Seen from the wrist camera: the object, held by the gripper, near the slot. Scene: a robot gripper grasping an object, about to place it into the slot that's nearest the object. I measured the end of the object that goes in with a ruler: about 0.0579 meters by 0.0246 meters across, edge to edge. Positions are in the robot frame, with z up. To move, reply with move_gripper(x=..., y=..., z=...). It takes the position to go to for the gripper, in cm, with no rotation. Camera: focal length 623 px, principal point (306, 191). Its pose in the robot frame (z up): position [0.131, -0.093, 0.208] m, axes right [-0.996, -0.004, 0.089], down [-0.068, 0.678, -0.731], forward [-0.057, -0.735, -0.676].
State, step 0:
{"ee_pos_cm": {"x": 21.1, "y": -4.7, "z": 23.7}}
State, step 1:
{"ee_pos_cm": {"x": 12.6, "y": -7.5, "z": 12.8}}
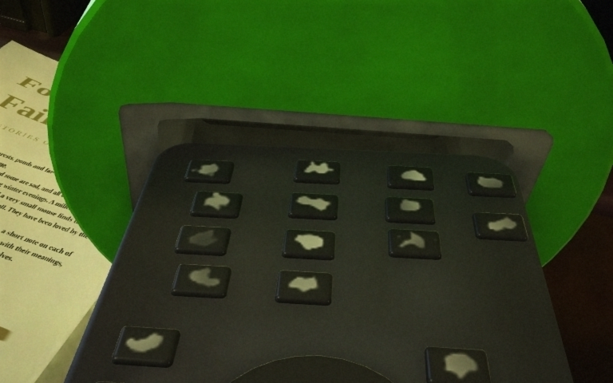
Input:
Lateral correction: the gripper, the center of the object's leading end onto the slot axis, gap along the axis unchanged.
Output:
move_gripper(x=12.6, y=-7.5, z=12.8)
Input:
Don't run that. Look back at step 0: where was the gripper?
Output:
{"x": 21.1, "y": -4.7, "z": 23.7}
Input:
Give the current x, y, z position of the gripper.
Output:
{"x": 12.6, "y": -7.5, "z": 12.8}
